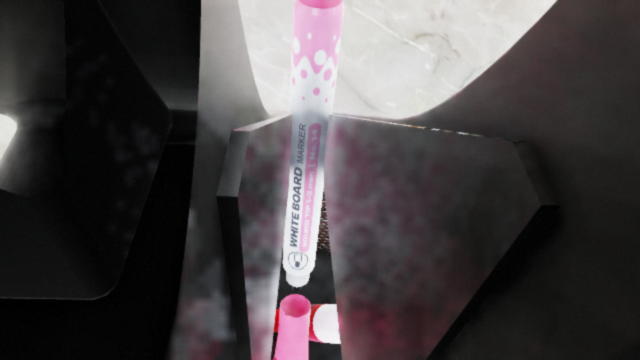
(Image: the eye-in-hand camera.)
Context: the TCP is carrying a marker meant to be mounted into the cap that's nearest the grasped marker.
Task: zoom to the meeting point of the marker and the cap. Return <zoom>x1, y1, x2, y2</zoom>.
<zoom>250, 210, 380, 340</zoom>
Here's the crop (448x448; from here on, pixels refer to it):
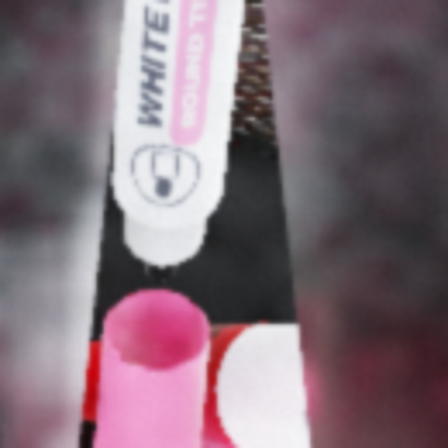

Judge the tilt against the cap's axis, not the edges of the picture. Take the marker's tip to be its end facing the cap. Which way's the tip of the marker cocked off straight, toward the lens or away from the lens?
Away

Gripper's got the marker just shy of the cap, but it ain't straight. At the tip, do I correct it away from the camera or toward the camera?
Toward

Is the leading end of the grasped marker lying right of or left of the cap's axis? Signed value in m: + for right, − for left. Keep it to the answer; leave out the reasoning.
-0.0001

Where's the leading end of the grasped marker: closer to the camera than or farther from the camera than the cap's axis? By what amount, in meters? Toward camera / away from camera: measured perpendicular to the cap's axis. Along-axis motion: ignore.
farther, 0.0001 m

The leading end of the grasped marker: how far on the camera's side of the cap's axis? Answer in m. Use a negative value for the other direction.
-0.0001

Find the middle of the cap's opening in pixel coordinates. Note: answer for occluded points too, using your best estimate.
(156, 329)

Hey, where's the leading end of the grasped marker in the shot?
(160, 280)

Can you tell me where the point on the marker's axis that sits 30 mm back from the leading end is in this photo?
(176, 76)

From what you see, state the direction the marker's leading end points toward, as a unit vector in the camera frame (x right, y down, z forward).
[-0.08, 0.73, 0.68]

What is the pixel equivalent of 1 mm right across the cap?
10.1

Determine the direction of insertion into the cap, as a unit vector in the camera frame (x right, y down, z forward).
[-0.08, 0.83, 0.56]

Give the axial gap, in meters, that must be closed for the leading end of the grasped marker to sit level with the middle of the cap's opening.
0.0069 m

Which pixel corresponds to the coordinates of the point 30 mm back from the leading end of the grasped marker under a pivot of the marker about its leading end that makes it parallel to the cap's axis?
(179, 38)

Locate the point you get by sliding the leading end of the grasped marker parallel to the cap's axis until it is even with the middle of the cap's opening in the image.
(156, 328)
